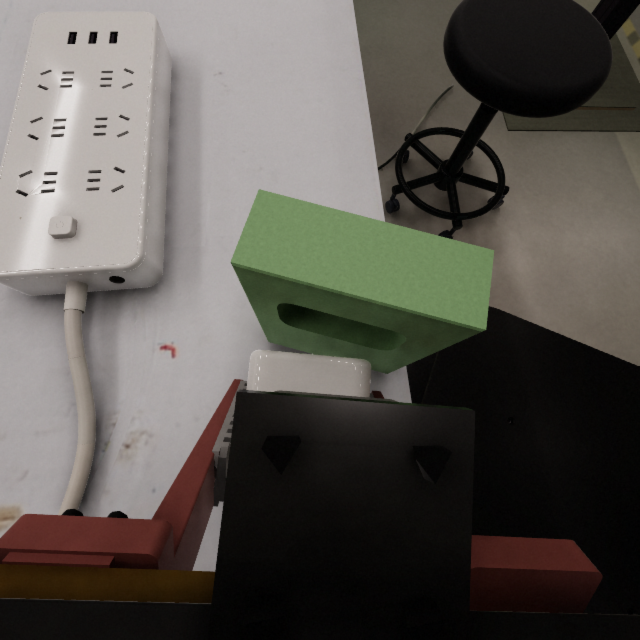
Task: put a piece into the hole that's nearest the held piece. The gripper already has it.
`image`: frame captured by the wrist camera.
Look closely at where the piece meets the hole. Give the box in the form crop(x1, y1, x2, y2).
crop(190, 210, 450, 470)
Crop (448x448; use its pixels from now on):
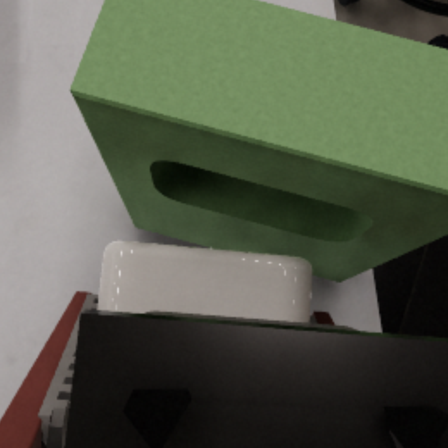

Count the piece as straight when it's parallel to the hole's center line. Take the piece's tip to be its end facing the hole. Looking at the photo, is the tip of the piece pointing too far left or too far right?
It's pointing too far left.

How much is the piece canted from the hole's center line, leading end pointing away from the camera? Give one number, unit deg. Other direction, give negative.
-11

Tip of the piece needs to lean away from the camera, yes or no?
Yes

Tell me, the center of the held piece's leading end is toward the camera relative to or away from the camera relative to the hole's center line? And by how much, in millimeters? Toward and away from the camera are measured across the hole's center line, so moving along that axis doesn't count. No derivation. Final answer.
away, 4 mm

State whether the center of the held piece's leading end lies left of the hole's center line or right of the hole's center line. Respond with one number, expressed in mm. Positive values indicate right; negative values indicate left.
-8

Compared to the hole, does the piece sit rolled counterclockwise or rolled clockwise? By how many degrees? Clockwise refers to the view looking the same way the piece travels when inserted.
counterclockwise, 2°

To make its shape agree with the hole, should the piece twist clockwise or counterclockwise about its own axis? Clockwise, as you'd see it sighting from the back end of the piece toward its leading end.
clockwise

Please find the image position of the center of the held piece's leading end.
(210, 248)

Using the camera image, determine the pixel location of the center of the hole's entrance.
(256, 205)

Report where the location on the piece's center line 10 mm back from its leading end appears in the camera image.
(206, 291)

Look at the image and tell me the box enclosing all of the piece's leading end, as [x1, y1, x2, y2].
[99, 239, 317, 259]

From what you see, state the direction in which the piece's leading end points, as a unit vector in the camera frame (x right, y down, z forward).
[0.09, -0.99, 0.11]

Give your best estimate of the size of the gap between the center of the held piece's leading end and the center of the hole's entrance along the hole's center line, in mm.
12 mm

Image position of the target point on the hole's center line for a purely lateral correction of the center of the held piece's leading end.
(243, 254)

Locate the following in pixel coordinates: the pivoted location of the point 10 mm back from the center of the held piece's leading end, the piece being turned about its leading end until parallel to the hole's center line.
(199, 289)

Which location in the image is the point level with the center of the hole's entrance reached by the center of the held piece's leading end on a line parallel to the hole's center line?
(223, 201)

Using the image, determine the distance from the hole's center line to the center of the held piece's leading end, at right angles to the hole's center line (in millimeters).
9 mm
